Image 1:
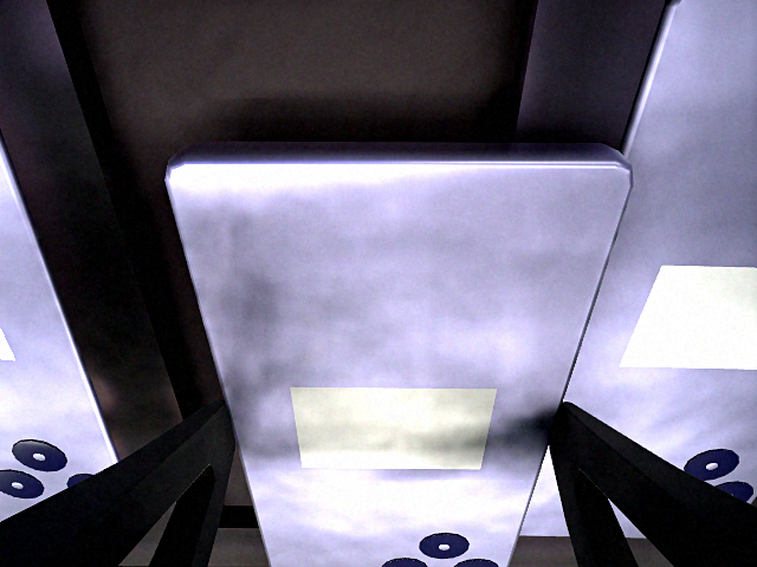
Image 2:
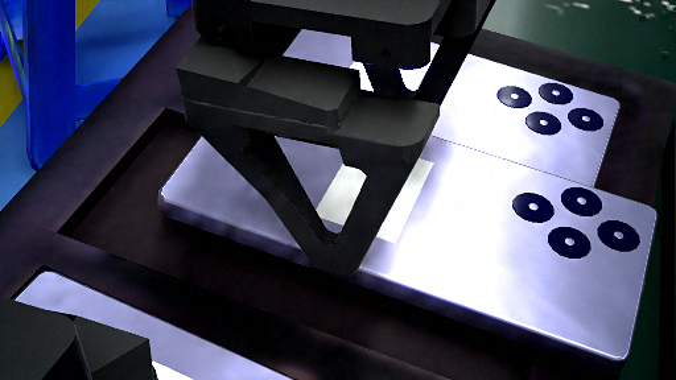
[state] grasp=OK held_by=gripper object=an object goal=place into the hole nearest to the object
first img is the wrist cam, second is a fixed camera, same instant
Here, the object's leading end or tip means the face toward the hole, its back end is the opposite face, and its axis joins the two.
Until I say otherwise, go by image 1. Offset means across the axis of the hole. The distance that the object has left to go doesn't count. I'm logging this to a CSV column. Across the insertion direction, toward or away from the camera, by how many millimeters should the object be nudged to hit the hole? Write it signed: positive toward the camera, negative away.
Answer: 25.1
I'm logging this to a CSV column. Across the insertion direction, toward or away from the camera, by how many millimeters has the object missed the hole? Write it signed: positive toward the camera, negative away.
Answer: -25.1
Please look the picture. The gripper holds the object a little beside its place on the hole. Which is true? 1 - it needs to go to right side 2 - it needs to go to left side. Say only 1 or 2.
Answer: 2
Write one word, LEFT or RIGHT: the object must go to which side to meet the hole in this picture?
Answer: LEFT
